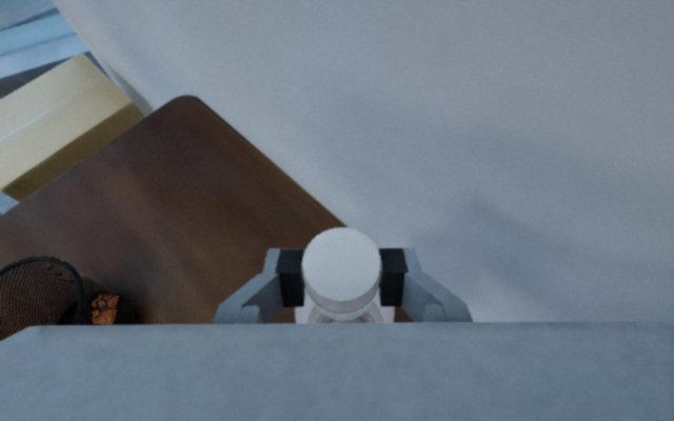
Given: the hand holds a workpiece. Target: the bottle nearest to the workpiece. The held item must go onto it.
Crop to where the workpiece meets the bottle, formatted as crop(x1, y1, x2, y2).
crop(240, 220, 410, 390)
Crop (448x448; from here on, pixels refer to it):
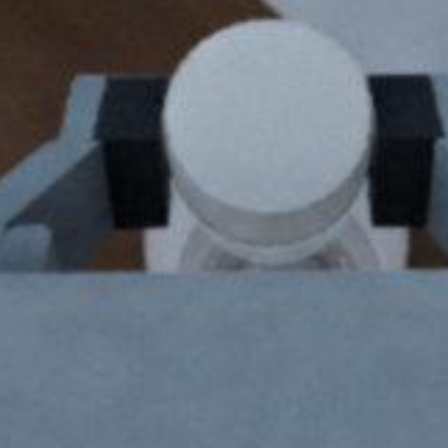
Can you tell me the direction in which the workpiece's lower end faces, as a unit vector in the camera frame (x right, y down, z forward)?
[0.01, 0.46, 0.89]
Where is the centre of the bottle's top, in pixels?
(271,172)
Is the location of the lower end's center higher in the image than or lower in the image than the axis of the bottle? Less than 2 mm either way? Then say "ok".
Lower
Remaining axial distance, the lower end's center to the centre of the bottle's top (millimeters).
Hard to tell from nearly end-on: roughly 22 to 41 mm. A look from the side would settle it.
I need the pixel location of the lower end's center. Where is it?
(268,149)
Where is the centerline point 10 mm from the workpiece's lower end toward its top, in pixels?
(268,129)
